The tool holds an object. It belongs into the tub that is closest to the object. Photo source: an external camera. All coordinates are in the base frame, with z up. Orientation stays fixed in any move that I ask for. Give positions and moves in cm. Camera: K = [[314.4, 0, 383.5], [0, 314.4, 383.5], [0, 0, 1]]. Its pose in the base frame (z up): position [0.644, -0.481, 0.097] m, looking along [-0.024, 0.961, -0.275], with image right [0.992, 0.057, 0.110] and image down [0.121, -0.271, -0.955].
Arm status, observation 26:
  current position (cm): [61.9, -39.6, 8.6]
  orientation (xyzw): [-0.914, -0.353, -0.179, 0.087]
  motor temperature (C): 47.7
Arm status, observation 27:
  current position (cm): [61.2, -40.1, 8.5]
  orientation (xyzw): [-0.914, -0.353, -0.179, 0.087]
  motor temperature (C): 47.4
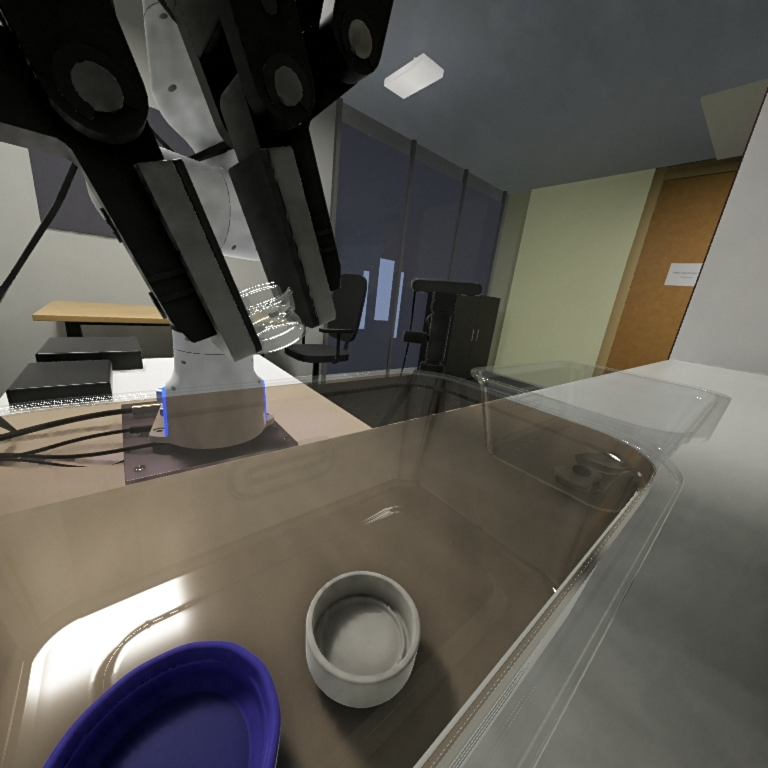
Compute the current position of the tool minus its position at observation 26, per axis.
[-0.7, -0.5, -0.1]
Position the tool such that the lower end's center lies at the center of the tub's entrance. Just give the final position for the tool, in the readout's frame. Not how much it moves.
[63.6, -41.0, 6.3]
